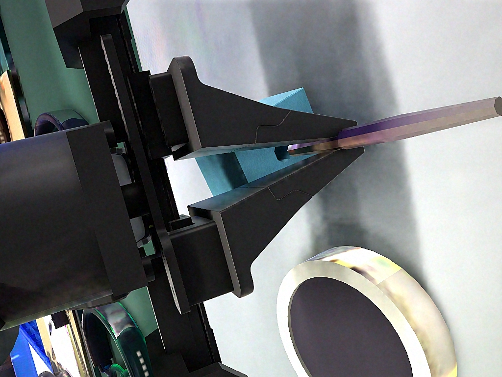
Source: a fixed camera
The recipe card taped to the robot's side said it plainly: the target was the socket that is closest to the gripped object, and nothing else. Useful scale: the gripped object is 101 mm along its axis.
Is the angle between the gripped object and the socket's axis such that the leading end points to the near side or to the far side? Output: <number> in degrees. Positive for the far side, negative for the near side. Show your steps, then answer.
Leading end at (293, 150)
50 mm back along its center line: (365, 134)
If it were straight, that would be at (386, 138)
The difference has a component of 17.6 px to the near side
At about 1.64 px/mm, that's 17.6 / 1.64 = 10.7 mm
Its rear end leans asin(10.7 / 50) = 12° that way, so its leading end points to the far side
=> 12
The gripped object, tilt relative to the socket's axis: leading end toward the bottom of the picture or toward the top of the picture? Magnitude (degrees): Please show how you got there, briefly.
Leading end at (293, 150)
50 mm back along its center line: (365, 134)
If it were straight, that would be at (386, 138)
The difference has a component of 6.0 px toward the top of the picture
At about 2.75 px/mm, that's 6.0 / 2.75 = 2.2 mm
Its rear end leans asin(2.2 / 50) = 3° that way, so its leading end points toward the bottom of the picture
=> down, 3°
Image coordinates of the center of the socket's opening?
(283, 150)
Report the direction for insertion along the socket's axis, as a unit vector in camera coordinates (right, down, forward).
[-0.63, 0.02, 0.78]
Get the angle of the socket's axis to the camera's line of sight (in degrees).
43°
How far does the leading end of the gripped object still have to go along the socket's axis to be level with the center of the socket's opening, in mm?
6.8 mm
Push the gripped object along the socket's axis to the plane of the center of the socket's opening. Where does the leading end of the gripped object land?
(282, 151)
